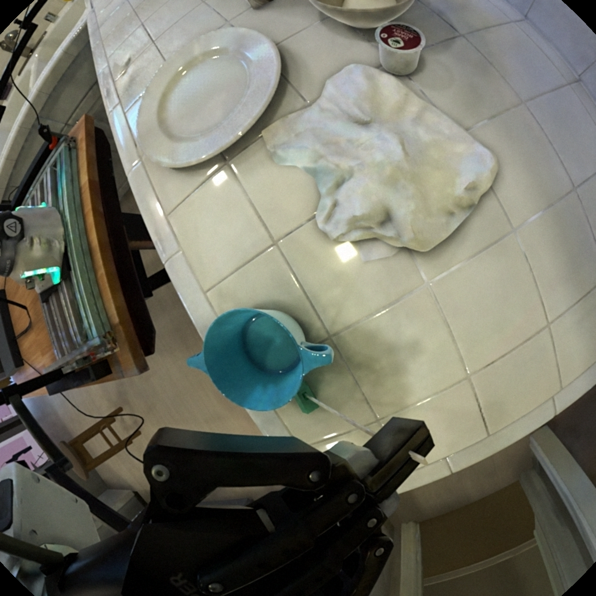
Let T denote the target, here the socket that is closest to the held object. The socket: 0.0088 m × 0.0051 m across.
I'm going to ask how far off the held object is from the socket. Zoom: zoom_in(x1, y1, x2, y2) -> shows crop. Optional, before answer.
zoom_in(270, 350, 370, 450)
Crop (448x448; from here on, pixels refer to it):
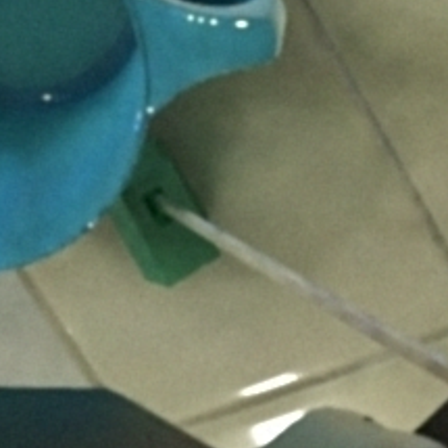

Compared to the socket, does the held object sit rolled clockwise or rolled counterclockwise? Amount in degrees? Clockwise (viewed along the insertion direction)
7 deg counterclockwise

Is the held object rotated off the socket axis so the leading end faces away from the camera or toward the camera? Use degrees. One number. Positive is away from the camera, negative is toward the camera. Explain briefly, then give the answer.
Leading end at (162, 203)
50 mm back along its center line: (234, 248)
If it were straight, that would be at (260, 217)
The difference has a component of 19.6 px toward the camera
At about 5.08 px/mm, that's 19.6 / 5.08 = 3.9 mm
Its rear end leans asin(3.9 / 50) = 4° that way, so its leading end points away from the camera
Final answer: 4

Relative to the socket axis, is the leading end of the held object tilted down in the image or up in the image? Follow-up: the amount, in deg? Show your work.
Leading end at (162, 203)
50 mm back along its center line: (234, 248)
If it were straight, that would be at (260, 217)
The difference has a component of 33.6 px down in the image
At about 5.52 px/mm, that's 33.6 / 5.52 = 6.1 mm
Its rear end leans asin(6.1 / 50) = 7° that way, so its leading end points up in the image
Final answer: 7 deg up

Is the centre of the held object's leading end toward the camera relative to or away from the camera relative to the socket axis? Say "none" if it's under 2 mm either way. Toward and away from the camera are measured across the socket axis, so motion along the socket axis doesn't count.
none

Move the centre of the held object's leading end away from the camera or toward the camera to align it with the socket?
Away

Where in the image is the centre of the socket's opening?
(159, 207)

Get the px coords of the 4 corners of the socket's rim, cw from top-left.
(141, 196), (159, 184), (178, 218), (159, 230)

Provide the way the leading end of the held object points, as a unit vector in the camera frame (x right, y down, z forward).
[-0.23, 0.18, 0.96]

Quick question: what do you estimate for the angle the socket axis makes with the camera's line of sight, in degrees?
21

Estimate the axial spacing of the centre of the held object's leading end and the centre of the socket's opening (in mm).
5.4

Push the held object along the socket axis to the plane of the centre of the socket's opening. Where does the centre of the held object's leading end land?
(154, 202)
